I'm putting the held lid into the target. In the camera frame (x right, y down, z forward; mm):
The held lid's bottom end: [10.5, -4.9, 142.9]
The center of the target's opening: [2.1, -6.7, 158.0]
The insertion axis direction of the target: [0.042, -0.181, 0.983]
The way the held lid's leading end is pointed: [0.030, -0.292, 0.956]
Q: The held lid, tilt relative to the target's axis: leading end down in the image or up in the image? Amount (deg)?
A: up, 7 degrees
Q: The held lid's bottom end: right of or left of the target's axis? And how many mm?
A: right, 9.1 mm
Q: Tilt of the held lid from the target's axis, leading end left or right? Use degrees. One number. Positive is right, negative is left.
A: -1
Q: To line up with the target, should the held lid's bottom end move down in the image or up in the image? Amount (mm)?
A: down, 1.0 mm
